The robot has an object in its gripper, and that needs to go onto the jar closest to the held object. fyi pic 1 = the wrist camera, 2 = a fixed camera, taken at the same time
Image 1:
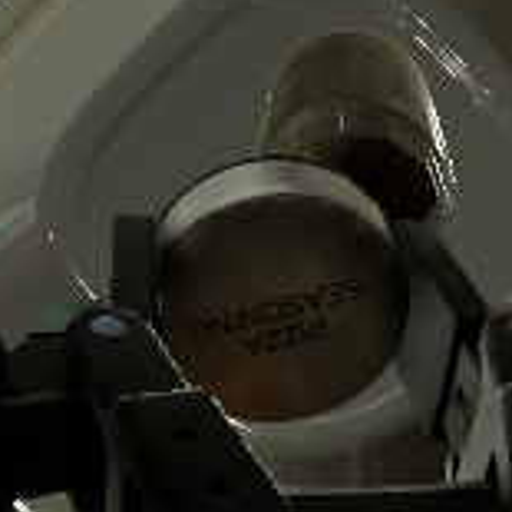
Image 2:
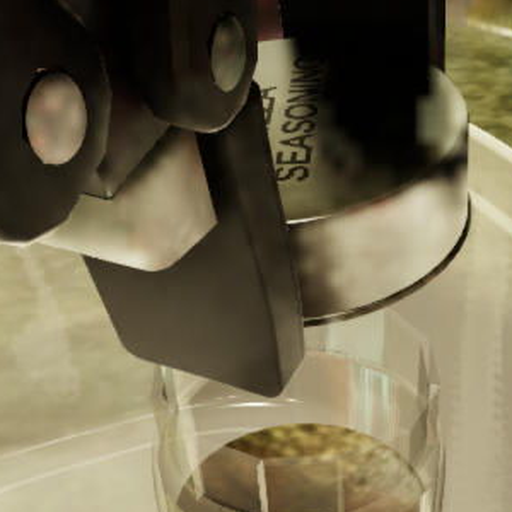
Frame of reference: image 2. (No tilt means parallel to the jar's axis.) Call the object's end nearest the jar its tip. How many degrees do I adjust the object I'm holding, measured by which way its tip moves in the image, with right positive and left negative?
-6.6°
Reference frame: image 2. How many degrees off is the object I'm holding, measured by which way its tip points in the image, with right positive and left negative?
6.6°
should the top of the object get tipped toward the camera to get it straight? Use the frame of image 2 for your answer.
no
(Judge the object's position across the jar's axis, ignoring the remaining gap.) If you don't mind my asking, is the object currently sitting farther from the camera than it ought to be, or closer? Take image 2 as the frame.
farther
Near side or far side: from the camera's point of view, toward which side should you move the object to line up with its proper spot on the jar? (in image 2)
Near side
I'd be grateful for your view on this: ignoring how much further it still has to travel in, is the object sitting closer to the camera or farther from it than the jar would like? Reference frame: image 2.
farther
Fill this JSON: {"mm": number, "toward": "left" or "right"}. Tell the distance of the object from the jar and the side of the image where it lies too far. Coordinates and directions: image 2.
{"mm": 2, "toward": "right"}
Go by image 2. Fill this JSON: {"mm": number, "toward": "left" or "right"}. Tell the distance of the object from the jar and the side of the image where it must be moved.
{"mm": 2, "toward": "left"}
